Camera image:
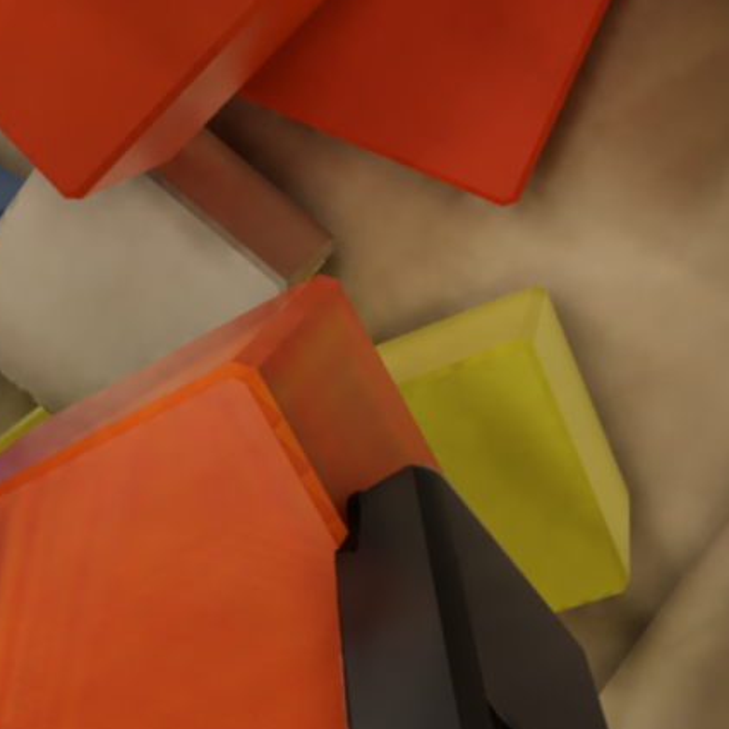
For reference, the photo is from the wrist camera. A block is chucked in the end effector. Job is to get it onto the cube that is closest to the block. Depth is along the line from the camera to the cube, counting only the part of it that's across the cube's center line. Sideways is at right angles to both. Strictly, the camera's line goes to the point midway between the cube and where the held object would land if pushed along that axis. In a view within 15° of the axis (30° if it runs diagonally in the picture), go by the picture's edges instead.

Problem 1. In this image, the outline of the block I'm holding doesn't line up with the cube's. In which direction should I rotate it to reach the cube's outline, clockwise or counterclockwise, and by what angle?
Clockwise, 6°.

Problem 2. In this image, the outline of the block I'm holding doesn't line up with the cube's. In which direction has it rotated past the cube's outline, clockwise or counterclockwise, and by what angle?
Counterclockwise, 6°.

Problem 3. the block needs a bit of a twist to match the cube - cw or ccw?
cw

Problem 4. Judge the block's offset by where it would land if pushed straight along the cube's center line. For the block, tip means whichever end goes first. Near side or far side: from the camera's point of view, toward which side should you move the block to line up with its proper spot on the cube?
Far side

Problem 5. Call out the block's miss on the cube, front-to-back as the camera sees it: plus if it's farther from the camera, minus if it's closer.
-8.8 mm

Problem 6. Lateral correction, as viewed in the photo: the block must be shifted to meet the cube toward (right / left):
Right

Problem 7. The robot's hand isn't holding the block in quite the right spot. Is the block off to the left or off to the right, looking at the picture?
It's off to the left.

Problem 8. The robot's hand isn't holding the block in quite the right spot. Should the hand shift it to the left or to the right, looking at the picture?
It should shift it to the right.
